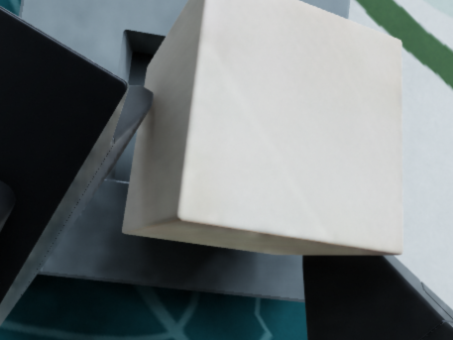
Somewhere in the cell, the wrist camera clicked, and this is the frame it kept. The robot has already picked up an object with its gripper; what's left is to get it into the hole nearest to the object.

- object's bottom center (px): (213, 162)
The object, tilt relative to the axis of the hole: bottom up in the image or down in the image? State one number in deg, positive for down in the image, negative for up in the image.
8
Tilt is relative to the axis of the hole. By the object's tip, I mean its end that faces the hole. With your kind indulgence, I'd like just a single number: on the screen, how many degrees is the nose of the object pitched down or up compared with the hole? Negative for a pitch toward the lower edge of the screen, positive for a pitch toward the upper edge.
-8°
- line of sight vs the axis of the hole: 9°
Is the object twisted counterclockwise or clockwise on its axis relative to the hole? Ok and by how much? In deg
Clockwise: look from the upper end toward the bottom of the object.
clockwise, 1°
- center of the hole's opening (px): (188, 115)
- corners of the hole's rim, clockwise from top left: (123, 29), (270, 51), (252, 200), (101, 181)
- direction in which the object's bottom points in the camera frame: [-0.39, 0.19, 0.90]
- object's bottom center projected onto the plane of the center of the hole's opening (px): (211, 164)
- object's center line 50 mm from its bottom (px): (307, 116)
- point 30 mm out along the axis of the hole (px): (188, 97)
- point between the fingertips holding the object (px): (226, 160)
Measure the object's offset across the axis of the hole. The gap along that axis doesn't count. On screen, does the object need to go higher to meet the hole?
Yes
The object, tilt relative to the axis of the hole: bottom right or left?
left
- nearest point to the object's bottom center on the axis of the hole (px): (188, 108)
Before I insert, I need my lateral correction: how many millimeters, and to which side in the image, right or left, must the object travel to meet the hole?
7.7 mm, left
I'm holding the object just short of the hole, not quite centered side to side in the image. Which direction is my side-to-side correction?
Leftward.
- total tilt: 20°
